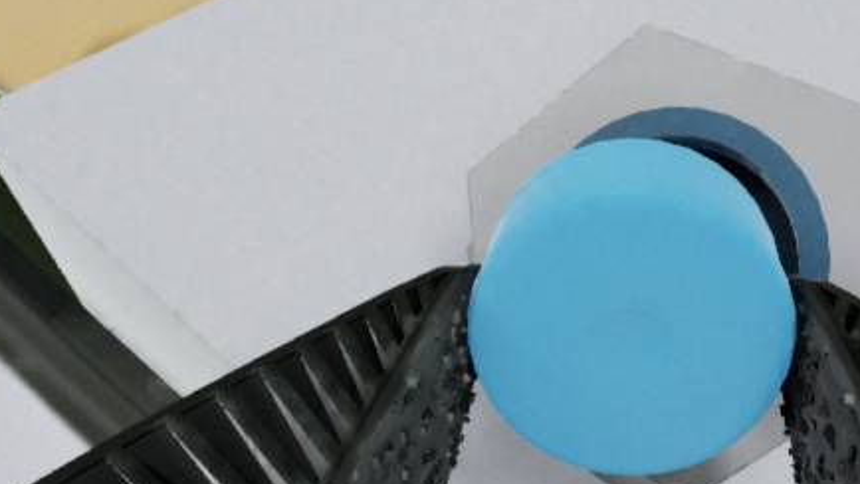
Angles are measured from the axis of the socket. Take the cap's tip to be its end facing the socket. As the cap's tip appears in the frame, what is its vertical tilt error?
Tip tilted up
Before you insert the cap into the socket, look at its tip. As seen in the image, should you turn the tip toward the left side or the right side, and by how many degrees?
The right side, 11 degrees
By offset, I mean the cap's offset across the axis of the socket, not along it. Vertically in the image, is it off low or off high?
Low
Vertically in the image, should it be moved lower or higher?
Higher
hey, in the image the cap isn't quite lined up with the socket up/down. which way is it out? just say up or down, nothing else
down
